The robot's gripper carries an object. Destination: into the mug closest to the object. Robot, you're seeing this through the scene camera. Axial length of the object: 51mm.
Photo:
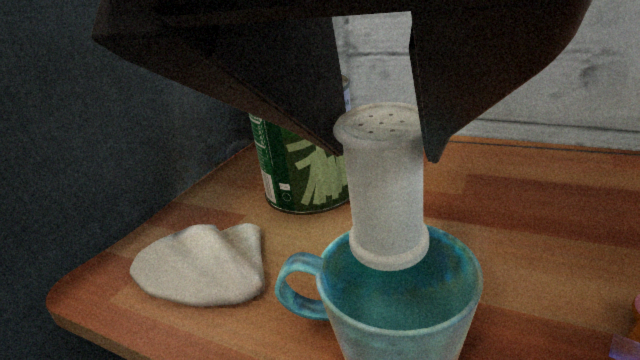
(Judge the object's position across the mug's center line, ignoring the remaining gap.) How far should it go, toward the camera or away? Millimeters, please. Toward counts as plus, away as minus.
+9.1 mm

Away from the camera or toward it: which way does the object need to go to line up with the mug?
toward

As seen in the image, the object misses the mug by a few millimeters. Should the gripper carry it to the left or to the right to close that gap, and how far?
To the right, 2.3 mm

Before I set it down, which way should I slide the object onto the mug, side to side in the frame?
Right

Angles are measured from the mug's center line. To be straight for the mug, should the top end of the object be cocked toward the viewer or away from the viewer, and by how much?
Away from the viewer, 5°

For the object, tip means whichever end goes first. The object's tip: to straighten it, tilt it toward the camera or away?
Toward, by 5°.

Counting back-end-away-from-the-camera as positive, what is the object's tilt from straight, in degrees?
-5 degrees
